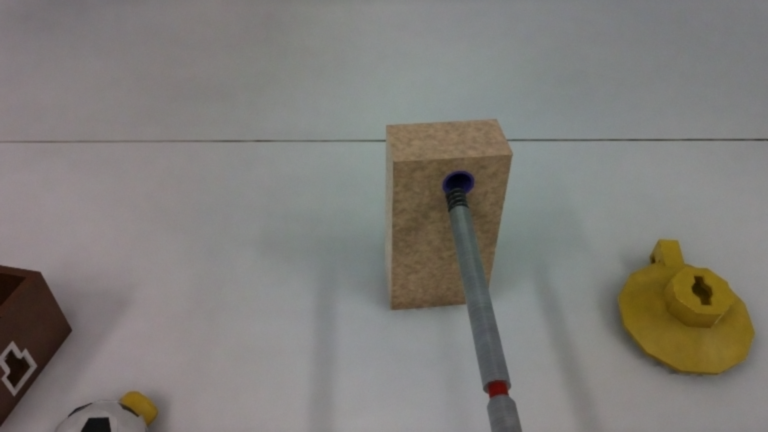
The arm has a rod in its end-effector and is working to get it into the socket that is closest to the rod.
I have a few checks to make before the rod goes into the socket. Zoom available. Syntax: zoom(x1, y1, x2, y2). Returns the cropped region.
zoom(390, 160, 490, 260)
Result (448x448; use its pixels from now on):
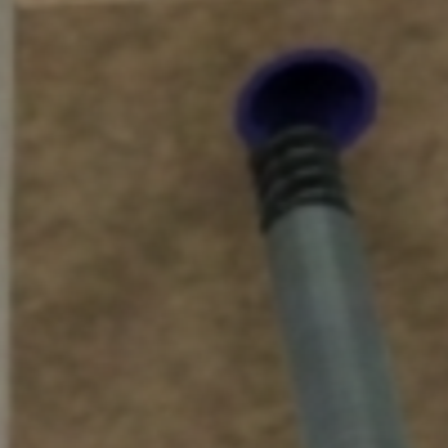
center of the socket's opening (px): (306, 107)
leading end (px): (290, 140)
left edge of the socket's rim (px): (248, 126)
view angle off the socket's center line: 40 degrees
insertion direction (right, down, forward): [-0.11, -0.65, 0.75]
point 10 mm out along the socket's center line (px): (324, 163)
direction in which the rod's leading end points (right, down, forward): [-0.05, -0.66, 0.75]
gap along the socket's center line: 4.7 mm
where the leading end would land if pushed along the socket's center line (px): (282, 114)
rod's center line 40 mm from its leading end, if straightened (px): (368, 387)
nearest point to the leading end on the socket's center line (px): (315, 133)

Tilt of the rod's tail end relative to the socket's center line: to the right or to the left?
left

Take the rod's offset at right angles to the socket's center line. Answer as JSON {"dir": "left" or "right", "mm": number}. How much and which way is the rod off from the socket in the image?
{"dir": "left", "mm": 2.9}

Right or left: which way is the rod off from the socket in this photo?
It's off to the left.
